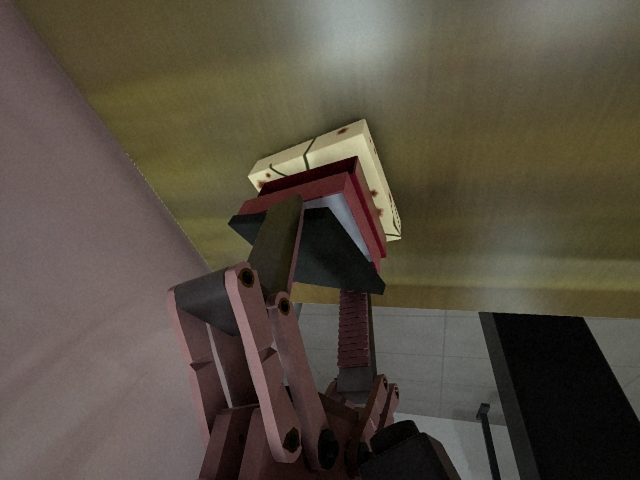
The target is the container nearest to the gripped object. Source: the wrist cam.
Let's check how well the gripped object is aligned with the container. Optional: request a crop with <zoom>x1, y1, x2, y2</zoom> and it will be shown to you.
<zoom>230, 60, 500, 330</zoom>
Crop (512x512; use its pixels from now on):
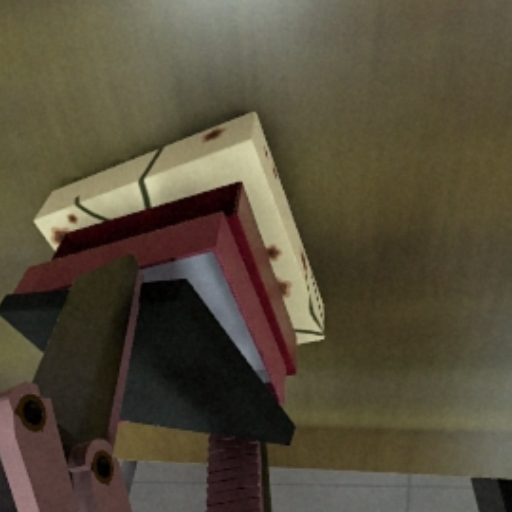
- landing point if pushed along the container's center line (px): (159, 324)

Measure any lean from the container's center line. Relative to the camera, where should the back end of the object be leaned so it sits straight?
Toward the camera

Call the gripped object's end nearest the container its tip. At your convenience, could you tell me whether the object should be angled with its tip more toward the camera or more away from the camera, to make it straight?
Away
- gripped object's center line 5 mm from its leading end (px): (144, 371)
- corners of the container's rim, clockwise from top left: (11, 302), (213, 250), (281, 402), (110, 423)
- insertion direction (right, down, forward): [0.17, -0.71, 0.68]
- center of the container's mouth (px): (151, 354)

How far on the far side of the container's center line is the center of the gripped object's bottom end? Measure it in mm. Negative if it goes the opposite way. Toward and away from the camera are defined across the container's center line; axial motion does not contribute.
-17

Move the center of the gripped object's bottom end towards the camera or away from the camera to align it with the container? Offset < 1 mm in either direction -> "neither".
away
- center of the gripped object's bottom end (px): (150, 359)

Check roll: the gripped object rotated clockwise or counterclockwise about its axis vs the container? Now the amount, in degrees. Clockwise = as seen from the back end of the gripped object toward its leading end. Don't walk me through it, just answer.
counterclockwise, 5.4°

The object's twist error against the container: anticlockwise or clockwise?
The twist error is anticlockwise.
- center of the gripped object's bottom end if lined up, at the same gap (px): (142, 388)
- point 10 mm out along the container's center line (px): (146, 373)
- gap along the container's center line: 17 mm

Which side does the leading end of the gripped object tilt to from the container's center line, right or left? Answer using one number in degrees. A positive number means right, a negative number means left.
9.6

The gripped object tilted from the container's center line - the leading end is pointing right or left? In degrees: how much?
right, 9.6°
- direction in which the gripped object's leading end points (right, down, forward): [0.38, -0.81, 0.45]
